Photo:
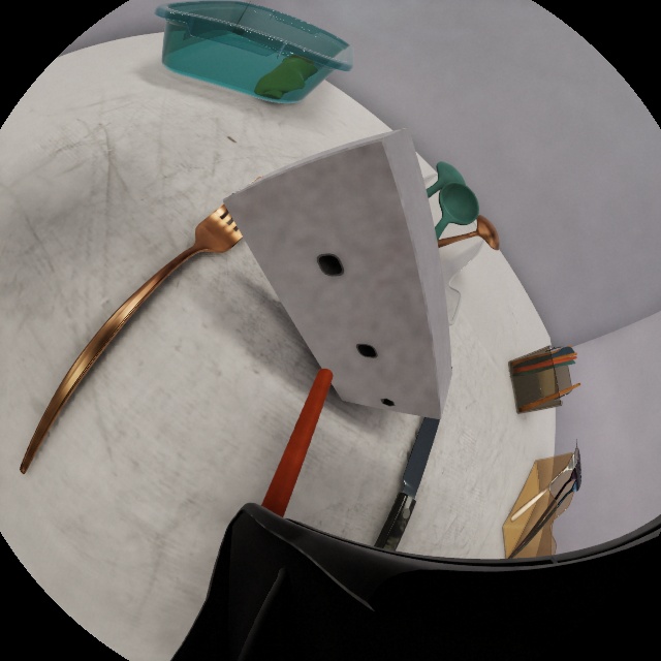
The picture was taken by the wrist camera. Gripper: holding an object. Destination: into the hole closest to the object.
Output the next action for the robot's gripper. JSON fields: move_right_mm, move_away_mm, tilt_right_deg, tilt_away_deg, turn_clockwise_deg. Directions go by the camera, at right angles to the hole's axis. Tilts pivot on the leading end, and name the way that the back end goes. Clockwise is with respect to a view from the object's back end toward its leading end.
{"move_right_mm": 9.7, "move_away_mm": 8.8, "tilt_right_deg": -7, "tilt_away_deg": 3, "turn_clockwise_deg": 0}
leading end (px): [326, 371]
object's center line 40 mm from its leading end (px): [282, 484]
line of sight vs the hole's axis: 56.1°
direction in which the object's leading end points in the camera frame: [0.30, -0.73, 0.62]
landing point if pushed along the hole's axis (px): [350, 328]
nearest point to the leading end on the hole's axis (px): [346, 393]
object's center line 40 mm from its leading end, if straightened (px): [266, 477]
